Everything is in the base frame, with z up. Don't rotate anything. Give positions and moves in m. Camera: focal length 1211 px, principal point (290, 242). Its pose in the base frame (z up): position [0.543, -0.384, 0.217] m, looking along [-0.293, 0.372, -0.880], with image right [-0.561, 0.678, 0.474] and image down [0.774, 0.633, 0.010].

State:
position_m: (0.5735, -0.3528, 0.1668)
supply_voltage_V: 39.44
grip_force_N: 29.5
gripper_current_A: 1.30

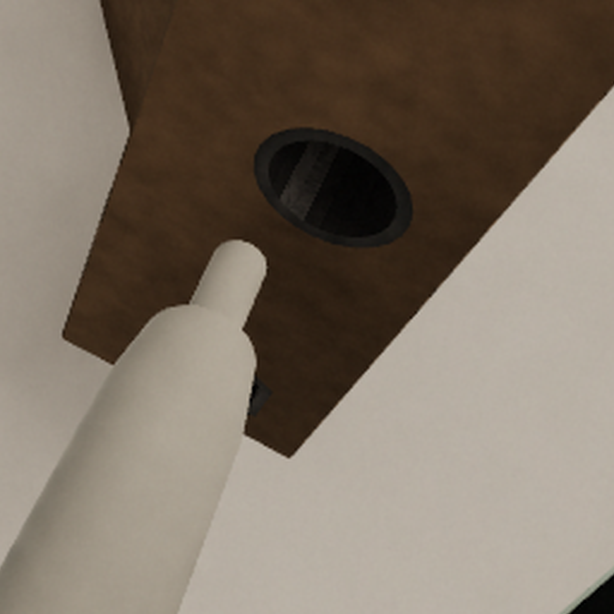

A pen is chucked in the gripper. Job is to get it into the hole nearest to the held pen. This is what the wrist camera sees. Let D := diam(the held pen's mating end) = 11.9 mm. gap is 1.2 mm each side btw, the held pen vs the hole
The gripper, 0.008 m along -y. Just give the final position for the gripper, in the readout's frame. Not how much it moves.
(0.5735, -0.3608, 0.1668)
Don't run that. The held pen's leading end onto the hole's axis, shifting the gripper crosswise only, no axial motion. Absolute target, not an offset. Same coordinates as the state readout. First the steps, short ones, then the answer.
Now at (0.5735, -0.3528, 0.1668)
Move by (0.0005, 0.0061, -0.0015)
x: 0.5735 + 0.0005 = 0.5740
y: -0.3528 + 0.0061 = -0.3467
z: 0.1668 - 0.0015 = 0.1653
Final answer: (0.5740, -0.3467, 0.1653)
